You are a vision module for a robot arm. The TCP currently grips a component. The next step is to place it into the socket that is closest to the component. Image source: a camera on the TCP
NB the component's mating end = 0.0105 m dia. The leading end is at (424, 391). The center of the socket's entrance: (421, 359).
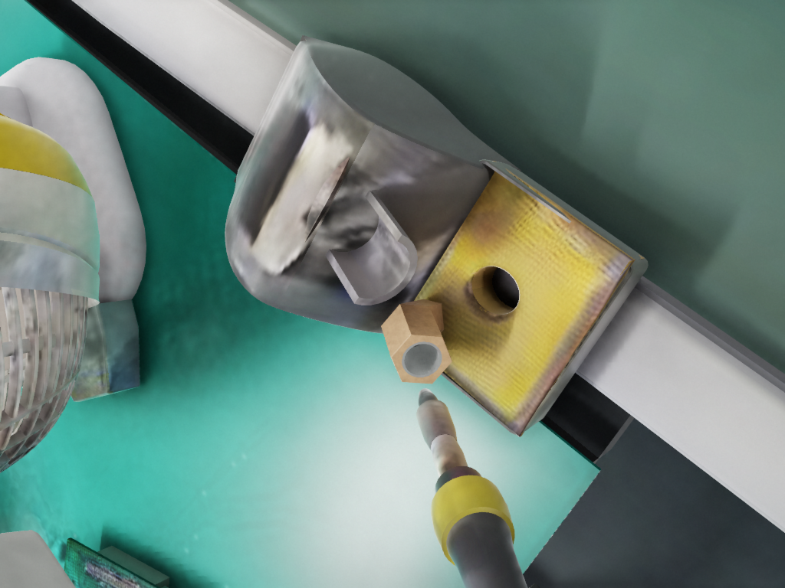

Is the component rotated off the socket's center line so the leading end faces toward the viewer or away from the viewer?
Away
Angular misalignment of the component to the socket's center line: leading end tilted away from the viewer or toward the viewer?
Away
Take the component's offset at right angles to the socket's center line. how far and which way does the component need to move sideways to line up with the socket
3.1 mm right
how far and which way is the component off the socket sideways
3.1 mm left
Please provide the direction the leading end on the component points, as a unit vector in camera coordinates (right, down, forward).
[-0.13, -0.35, 0.93]
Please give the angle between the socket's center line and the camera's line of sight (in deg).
31
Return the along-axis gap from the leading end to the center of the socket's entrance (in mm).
19.7
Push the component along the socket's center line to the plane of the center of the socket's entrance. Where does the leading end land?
(413, 362)
